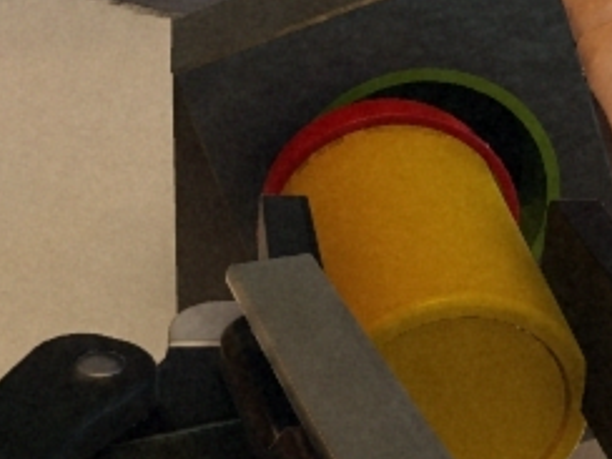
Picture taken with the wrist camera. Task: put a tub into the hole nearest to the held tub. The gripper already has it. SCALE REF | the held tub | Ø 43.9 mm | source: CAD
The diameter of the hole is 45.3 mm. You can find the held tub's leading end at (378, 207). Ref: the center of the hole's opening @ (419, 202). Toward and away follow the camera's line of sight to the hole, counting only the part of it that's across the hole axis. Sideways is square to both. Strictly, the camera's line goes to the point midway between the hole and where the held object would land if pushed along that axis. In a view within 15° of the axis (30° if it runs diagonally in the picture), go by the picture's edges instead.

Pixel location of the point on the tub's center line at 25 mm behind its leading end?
(407, 283)
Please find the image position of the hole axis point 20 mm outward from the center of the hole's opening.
(443, 254)
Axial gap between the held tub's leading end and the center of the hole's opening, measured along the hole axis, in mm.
2 mm
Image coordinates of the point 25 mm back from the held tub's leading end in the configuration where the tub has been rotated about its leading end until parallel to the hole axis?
(405, 275)
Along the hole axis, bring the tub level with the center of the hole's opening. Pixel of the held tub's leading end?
(377, 202)
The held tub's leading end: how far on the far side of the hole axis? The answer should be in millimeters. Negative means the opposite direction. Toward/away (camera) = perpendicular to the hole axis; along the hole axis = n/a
-3
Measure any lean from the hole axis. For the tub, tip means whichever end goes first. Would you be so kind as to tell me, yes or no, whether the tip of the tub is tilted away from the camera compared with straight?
No
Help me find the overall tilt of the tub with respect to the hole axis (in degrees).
4
